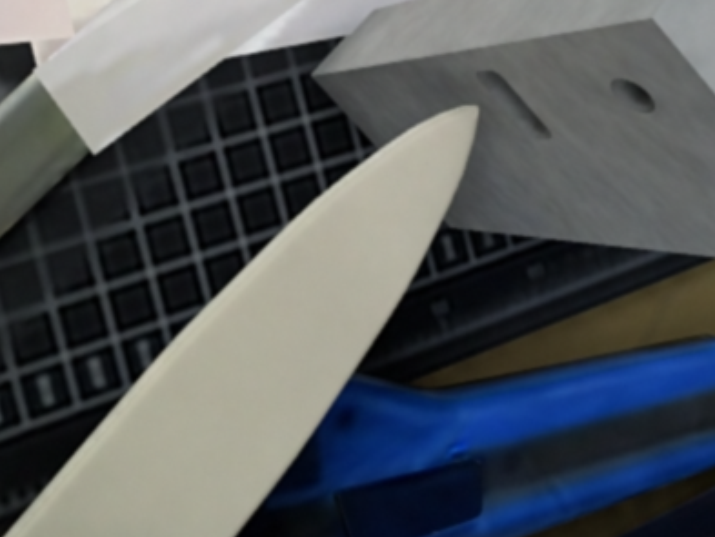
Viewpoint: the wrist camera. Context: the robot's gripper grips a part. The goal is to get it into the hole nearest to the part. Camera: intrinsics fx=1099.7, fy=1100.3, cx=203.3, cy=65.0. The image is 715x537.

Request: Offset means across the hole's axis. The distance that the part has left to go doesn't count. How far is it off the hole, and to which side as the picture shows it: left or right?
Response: 4.7 mm to the left
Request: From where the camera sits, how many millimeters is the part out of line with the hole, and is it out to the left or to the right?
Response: 4.7 mm, to the left
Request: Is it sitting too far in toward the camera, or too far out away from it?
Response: Too far out away from it
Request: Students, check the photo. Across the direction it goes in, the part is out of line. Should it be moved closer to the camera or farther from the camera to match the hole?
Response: Closer
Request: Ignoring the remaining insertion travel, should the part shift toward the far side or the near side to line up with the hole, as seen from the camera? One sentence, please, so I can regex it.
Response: It should shift toward the near side.
